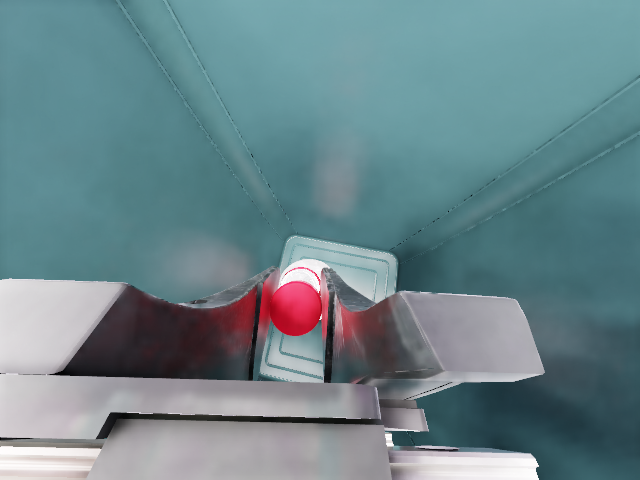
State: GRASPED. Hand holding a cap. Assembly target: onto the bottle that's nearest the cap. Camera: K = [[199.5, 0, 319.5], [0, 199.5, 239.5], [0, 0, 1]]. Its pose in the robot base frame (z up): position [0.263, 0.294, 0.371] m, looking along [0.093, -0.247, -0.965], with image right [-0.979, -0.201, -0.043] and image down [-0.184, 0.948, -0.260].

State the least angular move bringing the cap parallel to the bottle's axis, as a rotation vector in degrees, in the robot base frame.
[5, 4, 0]
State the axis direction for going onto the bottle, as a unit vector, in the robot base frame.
[0.00, 0.00, -1.00]
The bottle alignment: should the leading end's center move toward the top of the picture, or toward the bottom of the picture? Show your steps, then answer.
Leading end at (297, 304), bottle at (297, 287)
Gap along the axis ≈ 3.8 mm
Pushed straight on, it lands at (298, 304)
Its miss has a component of 17.1 px toward the bottom of the picture
Scale that way ≈ 1.54 px/mm
Offset = 17.1 / 1.54 = 11.1 mm
Final answer: Up
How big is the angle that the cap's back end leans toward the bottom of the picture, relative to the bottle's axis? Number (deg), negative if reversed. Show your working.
Leading end at (297, 304)
10 mm back along its center line: (296, 307)
If it were straight, that would be at (295, 305)
The difference has a component of 1.7 px toward the bottom of the picture
At about 1.76 px/mm, that's 1.7 / 1.76 = 1.0 mm
Its back end leans asin(1.0 / 10) = 6° that way, so its leading end points toward the top of the picture
Final answer: 6
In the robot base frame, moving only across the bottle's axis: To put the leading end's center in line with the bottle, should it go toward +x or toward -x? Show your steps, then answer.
Move to the right ≈ -0.8 mm, along [-0.98, -0.20, 0.00]
Move toward the bottom of the picture ≈ -11.1 mm, along [-0.20, 0.98, 0.00]
x: -0.8 × -0.98 + -11.1 × -0.2 = 3.0 mm
Final answer: +x
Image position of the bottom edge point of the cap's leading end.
(297, 330)
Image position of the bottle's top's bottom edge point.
(297, 306)
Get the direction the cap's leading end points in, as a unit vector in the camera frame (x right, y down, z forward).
[-0.01, 0.17, 0.99]
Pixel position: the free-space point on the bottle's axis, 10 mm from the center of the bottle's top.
(295, 287)
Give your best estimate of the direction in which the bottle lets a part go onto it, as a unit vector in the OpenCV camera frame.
[0.04, 0.26, 0.96]
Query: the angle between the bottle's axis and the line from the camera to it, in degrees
9°
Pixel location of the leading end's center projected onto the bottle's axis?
(297, 287)
